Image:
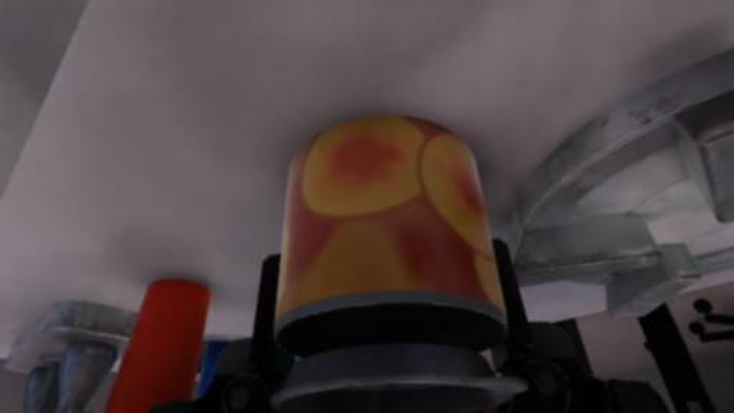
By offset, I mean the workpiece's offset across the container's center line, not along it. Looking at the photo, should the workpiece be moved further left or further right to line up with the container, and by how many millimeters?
Further right, 0.7 mm

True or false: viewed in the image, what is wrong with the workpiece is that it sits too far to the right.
False

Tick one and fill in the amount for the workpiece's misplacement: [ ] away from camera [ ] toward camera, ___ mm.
Away from camera, 12.0 mm

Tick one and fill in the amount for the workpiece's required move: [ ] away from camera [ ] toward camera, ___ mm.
Toward camera, 12.0 mm
